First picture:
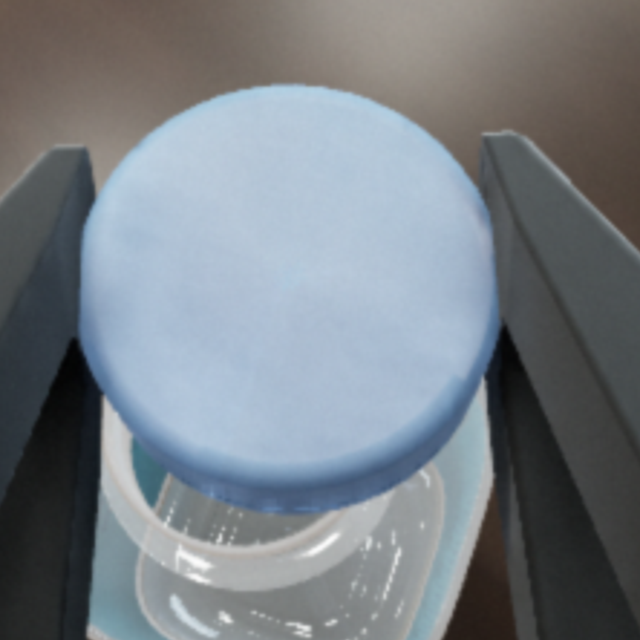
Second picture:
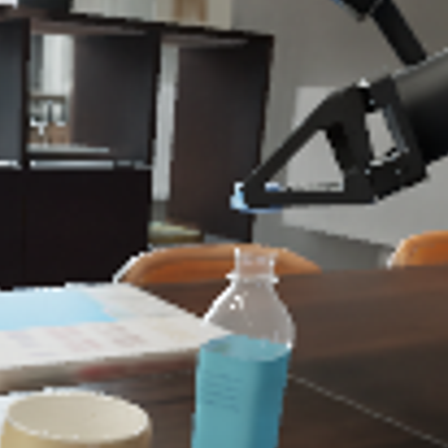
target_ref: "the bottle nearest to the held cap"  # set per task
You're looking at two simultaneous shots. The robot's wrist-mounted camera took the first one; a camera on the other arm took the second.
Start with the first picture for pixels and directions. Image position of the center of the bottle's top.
[237, 417]
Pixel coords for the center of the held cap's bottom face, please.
[292, 327]
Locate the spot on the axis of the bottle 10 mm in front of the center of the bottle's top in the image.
[229, 398]
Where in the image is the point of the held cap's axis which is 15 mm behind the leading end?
[287, 278]
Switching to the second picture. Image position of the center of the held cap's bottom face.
[256, 209]
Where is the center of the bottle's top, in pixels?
[255, 252]
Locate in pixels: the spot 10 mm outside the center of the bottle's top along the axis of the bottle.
[257, 237]
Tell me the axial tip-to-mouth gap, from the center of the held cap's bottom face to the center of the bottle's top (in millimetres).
27.1 mm
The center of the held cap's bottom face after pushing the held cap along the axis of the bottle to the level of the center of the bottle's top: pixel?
[252, 250]
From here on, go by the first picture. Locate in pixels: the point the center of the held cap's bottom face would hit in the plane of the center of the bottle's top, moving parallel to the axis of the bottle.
[302, 390]
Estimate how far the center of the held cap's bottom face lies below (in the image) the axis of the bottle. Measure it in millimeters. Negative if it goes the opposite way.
-2.8
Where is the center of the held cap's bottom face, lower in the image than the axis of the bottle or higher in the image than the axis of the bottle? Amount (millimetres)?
higher, 2.8 mm
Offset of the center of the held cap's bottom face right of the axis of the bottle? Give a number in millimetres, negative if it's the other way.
6.2
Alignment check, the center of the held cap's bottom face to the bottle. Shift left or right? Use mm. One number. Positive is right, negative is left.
-6.2
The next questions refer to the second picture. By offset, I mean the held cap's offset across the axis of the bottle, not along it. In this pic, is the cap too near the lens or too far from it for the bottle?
Too far
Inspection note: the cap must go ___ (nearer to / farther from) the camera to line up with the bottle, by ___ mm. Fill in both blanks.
Nearer to, 6.4 mm
